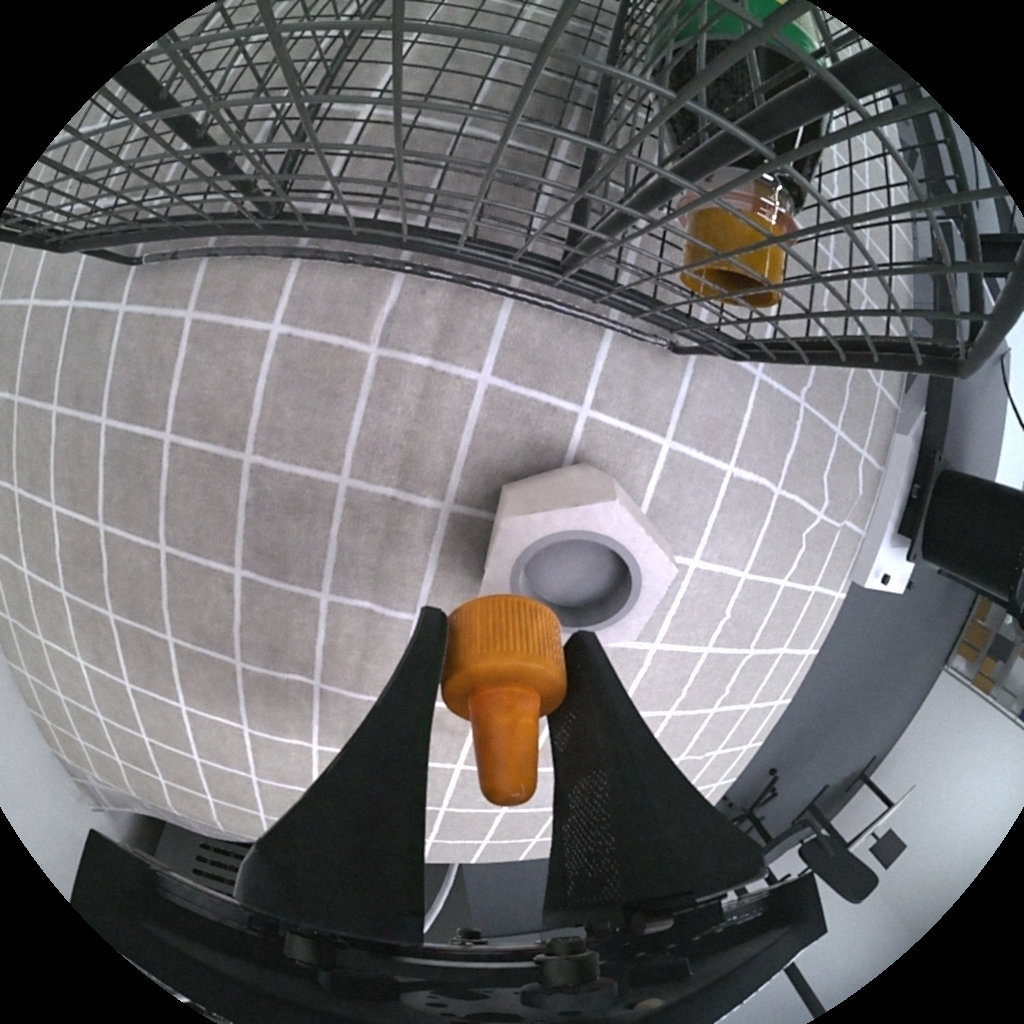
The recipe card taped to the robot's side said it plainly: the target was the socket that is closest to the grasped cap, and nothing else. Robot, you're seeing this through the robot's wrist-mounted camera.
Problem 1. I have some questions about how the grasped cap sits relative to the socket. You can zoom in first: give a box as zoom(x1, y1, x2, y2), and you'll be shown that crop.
zoom(260, 490, 790, 1020)
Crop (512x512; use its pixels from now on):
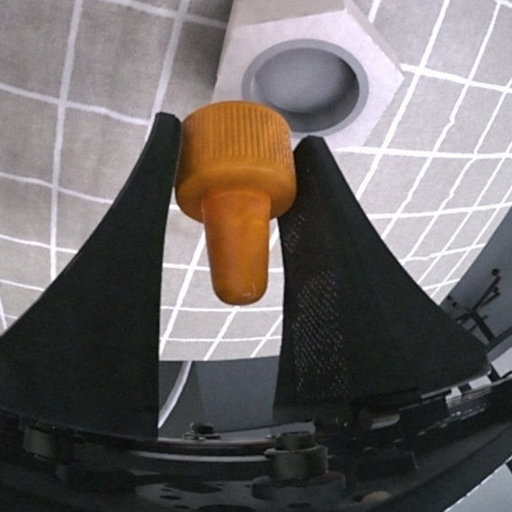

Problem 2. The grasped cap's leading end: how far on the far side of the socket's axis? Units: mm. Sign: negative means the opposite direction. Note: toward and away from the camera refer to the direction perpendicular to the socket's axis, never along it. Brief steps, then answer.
Leading end at [232, 141], socket at [305, 93]
Gap along the axis ≈ 31.4 mm
Pushed straight in, it lands at [247, 74]
Its miss has a component of 13.2 px towards the camera
Scale that way ≈ 2.33 px/mm
Offset = 13.2 / 2.33 = 5.7 mm
Answer: -5.7

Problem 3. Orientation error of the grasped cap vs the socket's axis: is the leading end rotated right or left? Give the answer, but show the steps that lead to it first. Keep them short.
Leading end at [232, 141]
30 mm back along its center line: [238, 238]
If it were straight, that would be at [211, 233]
The difference has a component of 26.6 px right
At about 4.5 px/mm, that's 26.6 / 4.5 = 5.9 mm
Its rear end leans asin(5.9 / 30) = 11° that way, so its leading end points left
Answer: left

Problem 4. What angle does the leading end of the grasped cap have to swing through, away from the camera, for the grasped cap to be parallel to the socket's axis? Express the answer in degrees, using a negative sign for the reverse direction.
3
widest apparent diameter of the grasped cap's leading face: 116 px
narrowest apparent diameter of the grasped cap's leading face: 75 px
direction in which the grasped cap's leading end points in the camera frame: [-0.06, -0.52, 0.85]
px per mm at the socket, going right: 2.9
